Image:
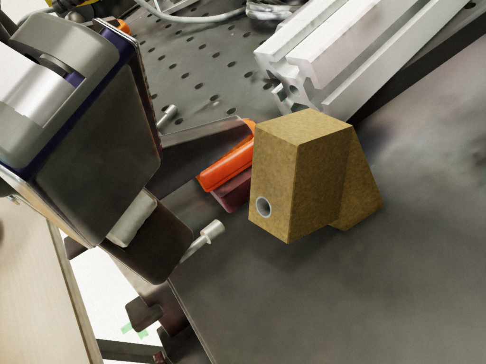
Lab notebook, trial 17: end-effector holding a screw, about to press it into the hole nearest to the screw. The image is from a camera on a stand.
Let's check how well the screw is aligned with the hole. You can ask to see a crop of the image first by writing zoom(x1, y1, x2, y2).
zoom(150, 170, 300, 320)
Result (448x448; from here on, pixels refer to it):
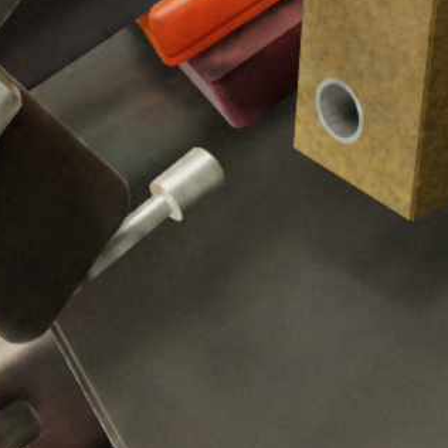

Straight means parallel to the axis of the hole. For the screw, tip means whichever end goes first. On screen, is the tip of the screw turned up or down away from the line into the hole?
up

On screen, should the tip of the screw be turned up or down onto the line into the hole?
down

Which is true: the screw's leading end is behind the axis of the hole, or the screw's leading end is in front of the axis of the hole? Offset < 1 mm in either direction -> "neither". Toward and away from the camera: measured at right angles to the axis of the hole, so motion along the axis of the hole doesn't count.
neither

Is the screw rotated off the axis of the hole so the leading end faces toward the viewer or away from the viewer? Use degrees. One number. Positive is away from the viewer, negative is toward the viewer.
-12.7

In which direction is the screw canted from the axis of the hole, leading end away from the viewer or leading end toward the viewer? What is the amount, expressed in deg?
Toward, 12.7°

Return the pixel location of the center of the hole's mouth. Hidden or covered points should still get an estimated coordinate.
(339, 110)

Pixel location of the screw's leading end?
(210, 164)

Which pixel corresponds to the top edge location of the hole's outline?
(327, 84)

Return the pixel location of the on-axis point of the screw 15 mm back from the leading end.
(115, 243)

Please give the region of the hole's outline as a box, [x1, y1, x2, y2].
[319, 83, 359, 137]

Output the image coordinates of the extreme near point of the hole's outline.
(355, 103)

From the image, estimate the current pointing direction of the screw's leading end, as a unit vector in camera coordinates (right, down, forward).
[0.71, -0.57, 0.42]

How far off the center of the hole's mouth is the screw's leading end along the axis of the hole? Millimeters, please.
20.8 mm

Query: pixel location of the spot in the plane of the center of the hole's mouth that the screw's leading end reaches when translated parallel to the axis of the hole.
(337, 110)
